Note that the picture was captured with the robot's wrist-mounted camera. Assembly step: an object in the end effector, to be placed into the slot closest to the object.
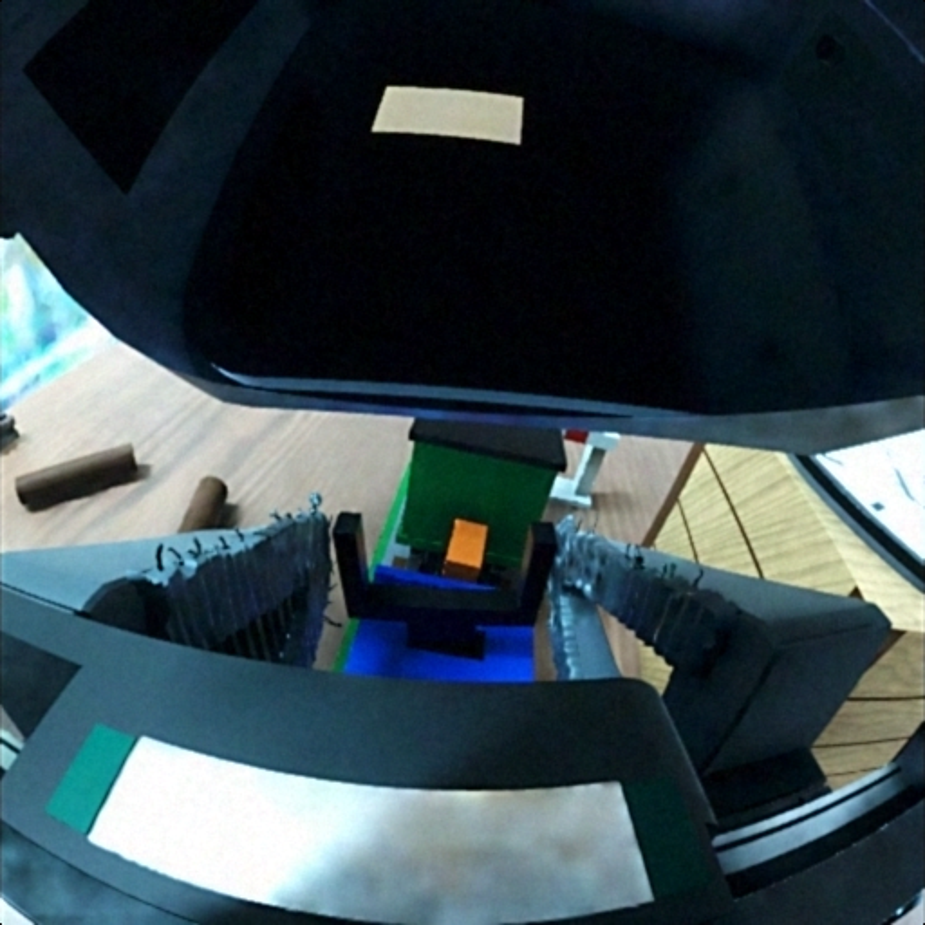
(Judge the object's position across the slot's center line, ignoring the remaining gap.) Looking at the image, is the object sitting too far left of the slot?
Yes
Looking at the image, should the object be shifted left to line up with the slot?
No
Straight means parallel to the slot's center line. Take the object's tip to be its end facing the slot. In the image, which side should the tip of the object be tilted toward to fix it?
Left
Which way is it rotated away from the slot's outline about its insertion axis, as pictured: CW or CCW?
CCW
